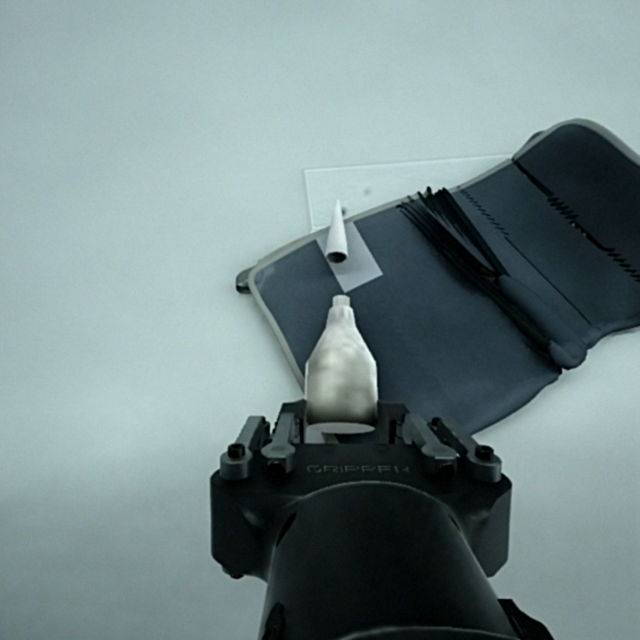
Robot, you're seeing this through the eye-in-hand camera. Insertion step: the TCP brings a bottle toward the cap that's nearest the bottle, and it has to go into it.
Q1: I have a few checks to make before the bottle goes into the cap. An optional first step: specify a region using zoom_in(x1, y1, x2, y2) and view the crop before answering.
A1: zoom_in(280, 250, 420, 390)
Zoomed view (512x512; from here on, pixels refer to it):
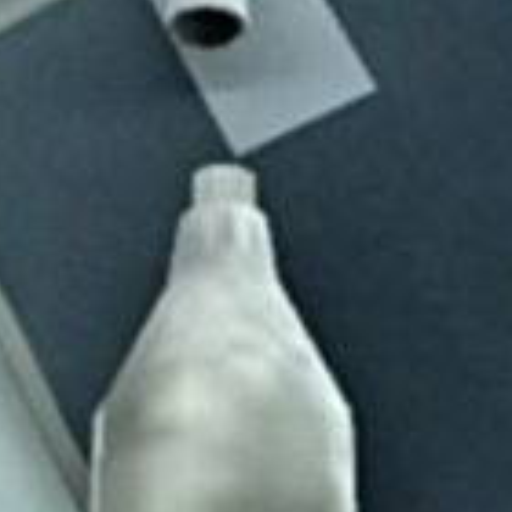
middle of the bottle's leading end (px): (223, 179)
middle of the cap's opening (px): (207, 27)
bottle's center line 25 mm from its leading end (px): (223, 303)
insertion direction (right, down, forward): [0.03, -0.92, 0.39]
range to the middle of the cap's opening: 26.6 cm

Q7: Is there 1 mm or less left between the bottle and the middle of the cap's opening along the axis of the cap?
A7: no
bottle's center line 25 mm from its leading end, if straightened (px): (222, 305)
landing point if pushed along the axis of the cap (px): (225, 27)

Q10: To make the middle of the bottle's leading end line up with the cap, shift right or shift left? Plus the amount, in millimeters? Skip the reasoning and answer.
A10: left, 3.5 mm

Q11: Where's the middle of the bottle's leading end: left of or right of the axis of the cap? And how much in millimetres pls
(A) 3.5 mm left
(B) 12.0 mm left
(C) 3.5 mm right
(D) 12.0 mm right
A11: C

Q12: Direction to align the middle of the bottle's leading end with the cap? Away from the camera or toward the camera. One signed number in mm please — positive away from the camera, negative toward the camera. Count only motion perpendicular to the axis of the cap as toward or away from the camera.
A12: 0.3

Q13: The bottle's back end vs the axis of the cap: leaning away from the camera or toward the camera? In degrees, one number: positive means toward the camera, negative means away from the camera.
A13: 2

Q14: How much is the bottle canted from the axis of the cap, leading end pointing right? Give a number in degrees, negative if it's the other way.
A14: 0
